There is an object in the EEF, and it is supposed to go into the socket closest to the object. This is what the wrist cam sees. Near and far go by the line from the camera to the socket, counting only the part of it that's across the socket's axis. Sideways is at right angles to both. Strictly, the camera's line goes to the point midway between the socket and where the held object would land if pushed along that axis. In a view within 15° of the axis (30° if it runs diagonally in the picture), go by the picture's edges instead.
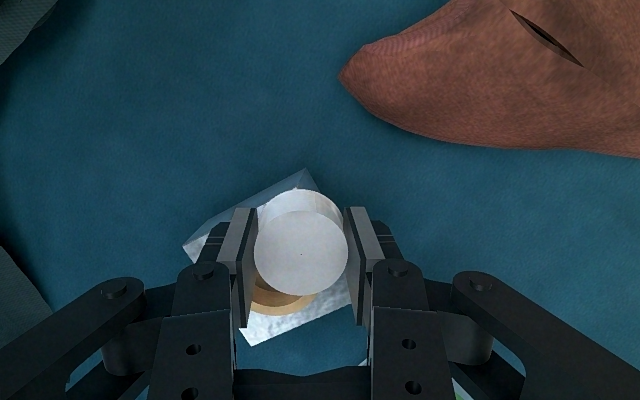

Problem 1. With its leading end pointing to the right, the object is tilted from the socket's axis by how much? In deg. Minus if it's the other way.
-7
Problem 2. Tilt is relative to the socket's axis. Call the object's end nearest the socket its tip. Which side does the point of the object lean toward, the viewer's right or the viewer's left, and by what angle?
The viewer's left, 7°
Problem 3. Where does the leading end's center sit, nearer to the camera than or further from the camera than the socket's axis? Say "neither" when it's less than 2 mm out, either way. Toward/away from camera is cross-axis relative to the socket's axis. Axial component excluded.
Nearer
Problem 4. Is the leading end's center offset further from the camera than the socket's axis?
No
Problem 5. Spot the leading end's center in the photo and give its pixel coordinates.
(301, 232)
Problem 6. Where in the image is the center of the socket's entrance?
(270, 268)
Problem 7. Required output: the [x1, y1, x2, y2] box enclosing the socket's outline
[228, 228, 312, 306]
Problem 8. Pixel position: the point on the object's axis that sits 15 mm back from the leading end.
(301, 249)
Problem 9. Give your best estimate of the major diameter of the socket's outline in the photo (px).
86 px
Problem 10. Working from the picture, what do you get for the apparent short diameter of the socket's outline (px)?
76 px
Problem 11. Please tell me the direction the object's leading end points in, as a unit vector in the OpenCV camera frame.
[-0.04, -0.31, 0.95]
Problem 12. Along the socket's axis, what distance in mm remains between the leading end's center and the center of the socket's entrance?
2.9 mm
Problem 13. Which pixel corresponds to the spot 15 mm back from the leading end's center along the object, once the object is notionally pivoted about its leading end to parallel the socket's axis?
(295, 249)
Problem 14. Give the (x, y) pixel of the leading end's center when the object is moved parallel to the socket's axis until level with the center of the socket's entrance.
(302, 229)
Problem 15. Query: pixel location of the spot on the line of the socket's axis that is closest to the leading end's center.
(268, 272)
